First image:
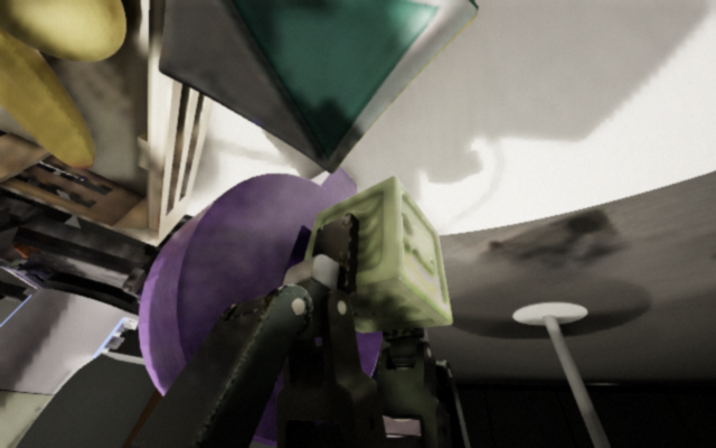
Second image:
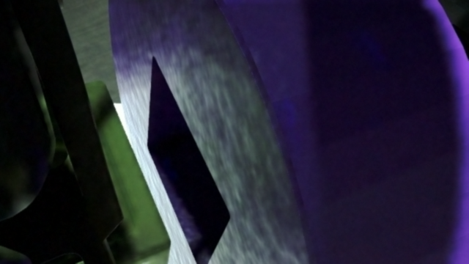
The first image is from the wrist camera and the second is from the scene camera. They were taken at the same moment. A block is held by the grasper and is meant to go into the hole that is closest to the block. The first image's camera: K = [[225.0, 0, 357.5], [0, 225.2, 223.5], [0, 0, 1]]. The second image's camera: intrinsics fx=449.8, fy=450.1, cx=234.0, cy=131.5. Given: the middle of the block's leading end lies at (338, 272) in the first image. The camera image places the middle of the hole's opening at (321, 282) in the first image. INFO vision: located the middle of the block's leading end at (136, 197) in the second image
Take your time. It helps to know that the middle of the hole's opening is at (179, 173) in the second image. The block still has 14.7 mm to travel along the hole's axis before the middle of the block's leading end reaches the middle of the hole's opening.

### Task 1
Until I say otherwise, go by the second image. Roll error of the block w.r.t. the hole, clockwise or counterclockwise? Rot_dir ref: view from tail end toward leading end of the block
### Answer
Counterclockwise
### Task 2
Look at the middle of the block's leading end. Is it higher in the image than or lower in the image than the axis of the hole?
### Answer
Lower
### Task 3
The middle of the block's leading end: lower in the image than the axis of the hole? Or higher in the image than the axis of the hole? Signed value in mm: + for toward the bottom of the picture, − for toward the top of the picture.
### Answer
2.7
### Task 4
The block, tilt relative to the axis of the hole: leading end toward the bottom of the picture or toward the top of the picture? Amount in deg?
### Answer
1° up
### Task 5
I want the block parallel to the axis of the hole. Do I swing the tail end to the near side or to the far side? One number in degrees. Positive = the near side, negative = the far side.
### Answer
1
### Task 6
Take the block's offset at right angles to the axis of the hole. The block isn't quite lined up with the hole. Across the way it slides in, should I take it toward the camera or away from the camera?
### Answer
toward
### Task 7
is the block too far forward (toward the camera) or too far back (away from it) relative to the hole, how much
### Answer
too far back, 1.6 mm
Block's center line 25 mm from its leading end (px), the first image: (373, 262)
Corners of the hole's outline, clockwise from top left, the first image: (302, 224), (353, 264), (341, 342), (269, 310)
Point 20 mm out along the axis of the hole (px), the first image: (346, 276)
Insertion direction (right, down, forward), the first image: [-0.80, 0.31, 0.52]
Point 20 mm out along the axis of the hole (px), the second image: (117, 193)
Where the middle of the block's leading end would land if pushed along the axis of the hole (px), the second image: (180, 181)
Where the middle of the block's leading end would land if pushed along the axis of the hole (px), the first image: (320, 277)
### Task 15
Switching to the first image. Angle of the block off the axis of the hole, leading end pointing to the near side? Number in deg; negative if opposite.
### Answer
0
